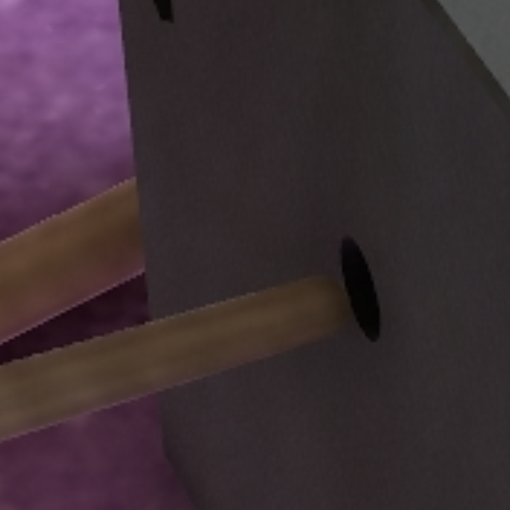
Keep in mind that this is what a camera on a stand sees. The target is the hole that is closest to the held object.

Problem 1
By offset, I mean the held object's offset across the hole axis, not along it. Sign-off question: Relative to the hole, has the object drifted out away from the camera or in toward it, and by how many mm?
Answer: In toward the camera, 2.9 mm
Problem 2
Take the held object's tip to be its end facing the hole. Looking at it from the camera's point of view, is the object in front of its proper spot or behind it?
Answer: front
